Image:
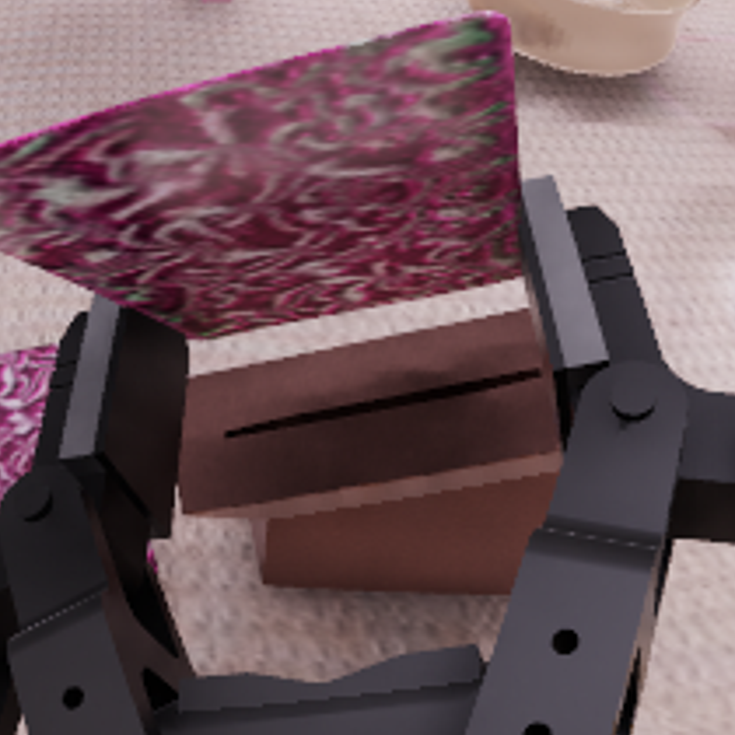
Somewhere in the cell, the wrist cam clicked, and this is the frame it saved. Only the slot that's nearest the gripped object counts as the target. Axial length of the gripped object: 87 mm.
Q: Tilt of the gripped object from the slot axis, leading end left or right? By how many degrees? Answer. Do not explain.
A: left, 3°

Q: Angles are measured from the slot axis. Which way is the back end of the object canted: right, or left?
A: It's canted right.

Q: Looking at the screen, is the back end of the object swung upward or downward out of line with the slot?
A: downward

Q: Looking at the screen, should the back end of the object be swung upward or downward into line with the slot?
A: upward

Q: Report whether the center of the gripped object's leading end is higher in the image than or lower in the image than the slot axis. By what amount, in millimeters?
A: higher, 14.6 mm

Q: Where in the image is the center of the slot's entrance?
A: (377, 405)

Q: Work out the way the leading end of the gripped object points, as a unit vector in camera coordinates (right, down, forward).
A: [0.18, 0.16, 0.97]

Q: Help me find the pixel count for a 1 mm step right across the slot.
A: 5.6

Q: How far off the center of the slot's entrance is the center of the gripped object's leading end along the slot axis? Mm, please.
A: Hard to tell when looking along the axis: probably 4 to 22 mm. A side view would settle it.

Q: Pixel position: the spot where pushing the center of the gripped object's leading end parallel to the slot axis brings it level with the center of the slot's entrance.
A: (372, 324)

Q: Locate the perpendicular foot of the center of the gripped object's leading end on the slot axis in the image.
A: (362, 396)

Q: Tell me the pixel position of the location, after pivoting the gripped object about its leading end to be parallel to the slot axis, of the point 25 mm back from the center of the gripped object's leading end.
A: (315, 269)
